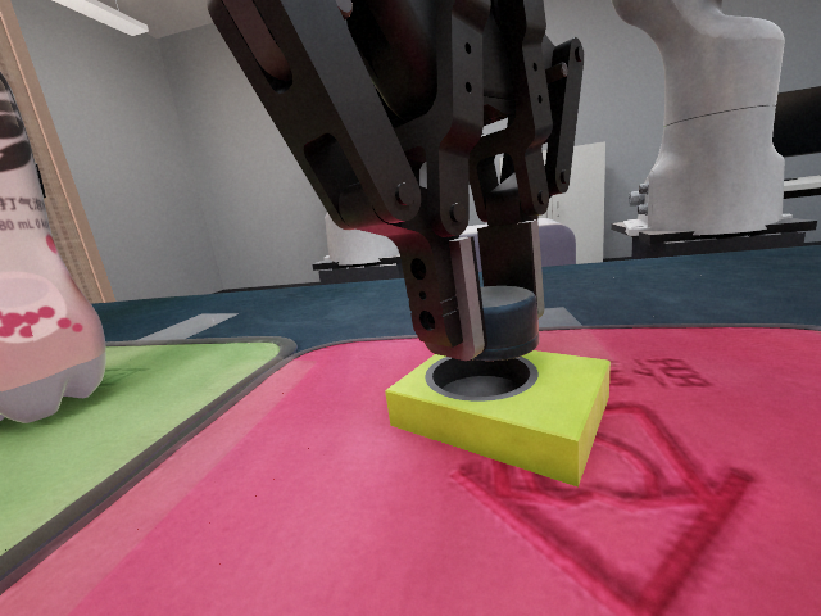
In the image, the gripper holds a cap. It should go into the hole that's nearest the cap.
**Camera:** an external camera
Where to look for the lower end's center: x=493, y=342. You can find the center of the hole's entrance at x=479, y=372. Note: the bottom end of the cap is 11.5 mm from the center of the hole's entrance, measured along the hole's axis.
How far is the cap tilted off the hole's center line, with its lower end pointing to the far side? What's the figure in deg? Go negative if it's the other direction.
0
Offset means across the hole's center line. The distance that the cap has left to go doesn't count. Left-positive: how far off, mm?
-5.5 mm
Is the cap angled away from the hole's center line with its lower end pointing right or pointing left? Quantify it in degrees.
Right, 1 deg
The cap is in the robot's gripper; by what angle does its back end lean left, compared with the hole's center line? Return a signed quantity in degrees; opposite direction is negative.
1
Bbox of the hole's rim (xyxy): [432, 353, 529, 396]
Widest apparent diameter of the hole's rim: 97 px
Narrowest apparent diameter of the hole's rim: 44 px
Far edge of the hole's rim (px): x=479, y=353
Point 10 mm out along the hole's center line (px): x=478, y=347
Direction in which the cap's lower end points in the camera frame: [0.13, 0.95, 0.27]
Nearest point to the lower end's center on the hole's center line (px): x=477, y=343
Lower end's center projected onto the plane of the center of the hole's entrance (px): x=495, y=371
